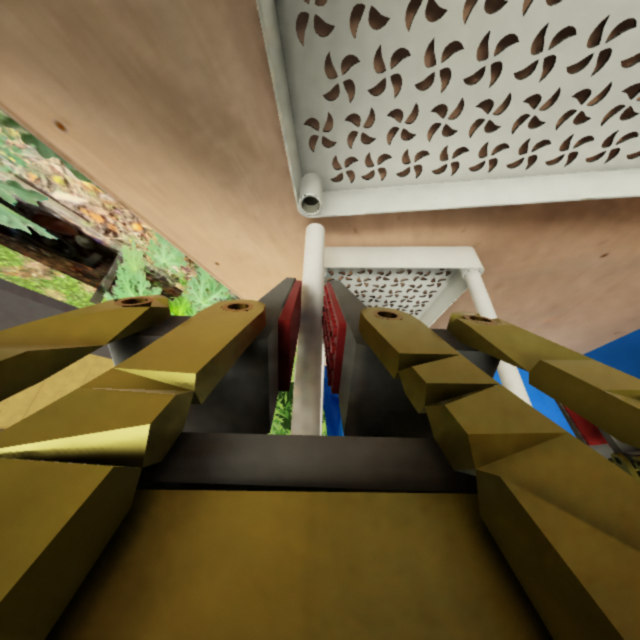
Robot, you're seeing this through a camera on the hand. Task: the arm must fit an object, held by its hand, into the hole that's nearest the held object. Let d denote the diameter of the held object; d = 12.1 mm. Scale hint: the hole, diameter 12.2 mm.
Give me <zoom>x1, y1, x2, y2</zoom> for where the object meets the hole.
<zoom>250, 180, 360, 290</zoom>
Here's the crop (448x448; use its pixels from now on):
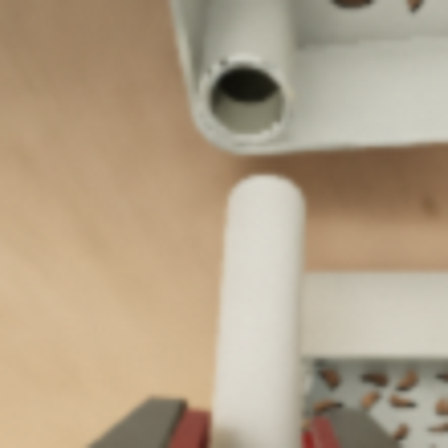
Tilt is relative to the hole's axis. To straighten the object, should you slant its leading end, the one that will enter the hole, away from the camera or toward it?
away
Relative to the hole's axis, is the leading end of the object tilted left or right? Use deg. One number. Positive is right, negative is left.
0
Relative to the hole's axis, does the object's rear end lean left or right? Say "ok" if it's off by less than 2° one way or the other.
ok
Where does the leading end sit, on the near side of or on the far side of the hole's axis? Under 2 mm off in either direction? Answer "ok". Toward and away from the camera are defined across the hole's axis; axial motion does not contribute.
ok
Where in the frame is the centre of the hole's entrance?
(246, 103)
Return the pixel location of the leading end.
(266, 205)
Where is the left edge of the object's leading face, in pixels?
(227, 202)
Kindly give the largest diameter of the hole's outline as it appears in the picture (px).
74 px
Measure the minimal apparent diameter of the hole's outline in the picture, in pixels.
67 px
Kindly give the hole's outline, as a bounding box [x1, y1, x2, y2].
[209, 68, 282, 136]
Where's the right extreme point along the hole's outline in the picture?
(282, 106)
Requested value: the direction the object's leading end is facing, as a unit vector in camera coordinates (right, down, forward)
[0.03, -0.91, 0.41]
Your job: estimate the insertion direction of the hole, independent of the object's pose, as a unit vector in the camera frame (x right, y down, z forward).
[0.02, -0.89, 0.46]
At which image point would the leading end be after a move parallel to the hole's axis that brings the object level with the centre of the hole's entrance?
(270, 106)
